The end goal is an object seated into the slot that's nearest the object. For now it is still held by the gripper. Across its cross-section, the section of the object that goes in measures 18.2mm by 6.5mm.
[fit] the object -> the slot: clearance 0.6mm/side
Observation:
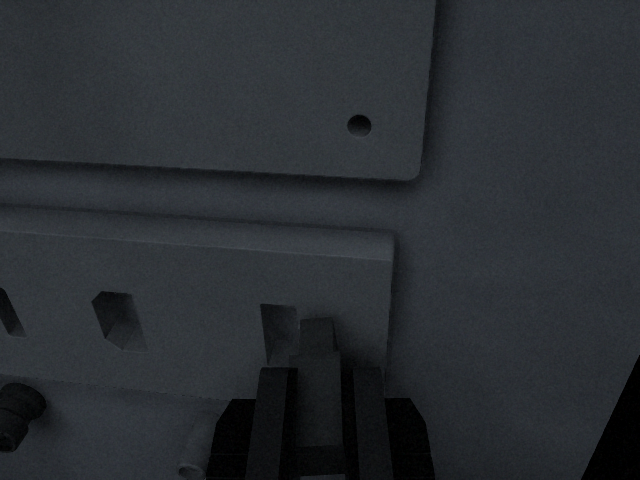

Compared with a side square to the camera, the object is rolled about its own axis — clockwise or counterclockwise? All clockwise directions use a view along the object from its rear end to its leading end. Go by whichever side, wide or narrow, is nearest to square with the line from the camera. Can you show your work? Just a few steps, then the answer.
Across its leading end, its midline runs from x=307, y=349 to x=337, y=346
Square to the camera, that would run from x=306, y=347 to x=337, y=348
So it's rolled about 8° counterclockwise
Answer: counterclockwise

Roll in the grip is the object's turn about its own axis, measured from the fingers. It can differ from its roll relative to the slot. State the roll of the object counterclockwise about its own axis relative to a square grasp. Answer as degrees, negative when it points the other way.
6

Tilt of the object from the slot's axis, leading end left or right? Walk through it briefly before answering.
Leading end at x=322, y=348
20 mm back along its center line: x=321, y=432
If it were straight, that would be at x=305, y=429
The difference has a component of 15.9 px right
At about 5.49 px/mm, that's 15.9 / 5.49 = 2.9 mm
Its rear end leans asin(2.9 / 20) = 8° that way, so its leading end points left
Answer: left

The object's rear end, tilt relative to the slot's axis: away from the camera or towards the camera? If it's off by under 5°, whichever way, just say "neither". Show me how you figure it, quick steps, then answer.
Leading end at x=322, y=348
20 mm back along its center line: x=321, y=432
If it were straight, that would be at x=305, y=429
The difference has a component of 0.0 px towards the camera
At about 3.22 px/mm, that's 0.0 / 3.22 = 0.0 mm
Its rear end leans asin(0.0 / 20) = 0° that way
Answer: neither

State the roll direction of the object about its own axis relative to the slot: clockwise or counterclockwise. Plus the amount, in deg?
6° counterclockwise

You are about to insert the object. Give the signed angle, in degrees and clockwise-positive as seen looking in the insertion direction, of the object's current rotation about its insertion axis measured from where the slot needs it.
-6°

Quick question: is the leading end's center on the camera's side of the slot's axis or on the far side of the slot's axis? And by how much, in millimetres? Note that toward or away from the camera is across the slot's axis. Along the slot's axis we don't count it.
2.1 mm to the camera's side

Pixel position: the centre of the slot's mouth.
x=281, y=338

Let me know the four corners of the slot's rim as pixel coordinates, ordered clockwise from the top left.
x=259, y=303, x=296, y=307, x=300, y=370, x=267, y=367

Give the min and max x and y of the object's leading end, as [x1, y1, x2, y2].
[300, 316, 342, 376]

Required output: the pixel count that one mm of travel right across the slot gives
4.6

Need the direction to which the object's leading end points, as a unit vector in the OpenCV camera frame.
[0.01, -0.62, 0.79]

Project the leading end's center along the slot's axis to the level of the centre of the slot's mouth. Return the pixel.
x=323, y=342
